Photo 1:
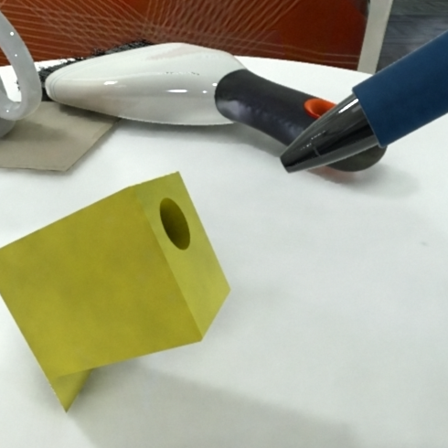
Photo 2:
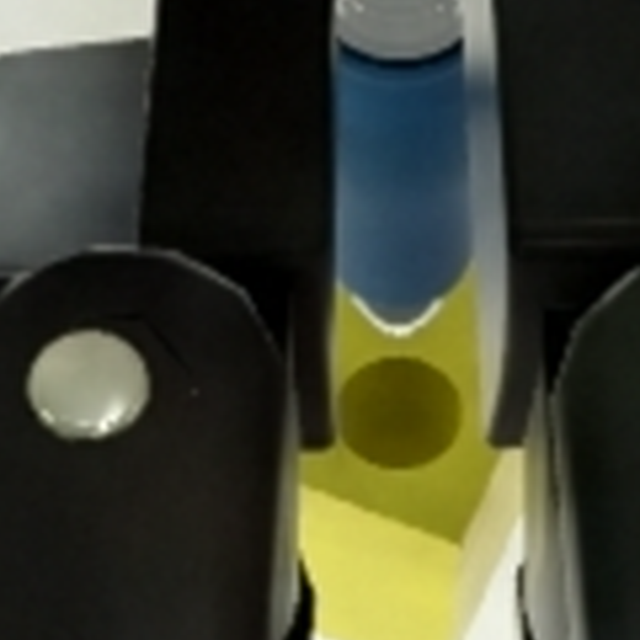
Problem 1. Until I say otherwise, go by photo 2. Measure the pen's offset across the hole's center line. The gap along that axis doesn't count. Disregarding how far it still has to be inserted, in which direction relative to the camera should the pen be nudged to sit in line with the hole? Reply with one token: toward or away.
away
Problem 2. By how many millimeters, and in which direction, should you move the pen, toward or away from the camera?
2.8 mm away from the camera
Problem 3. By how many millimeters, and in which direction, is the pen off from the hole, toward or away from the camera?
2.8 mm toward the camera
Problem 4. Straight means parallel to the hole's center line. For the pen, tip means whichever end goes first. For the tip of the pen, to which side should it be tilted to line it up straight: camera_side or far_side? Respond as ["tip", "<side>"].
["tip", "camera_side"]
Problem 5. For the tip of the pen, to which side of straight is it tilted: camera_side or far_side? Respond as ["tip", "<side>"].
["tip", "far_side"]
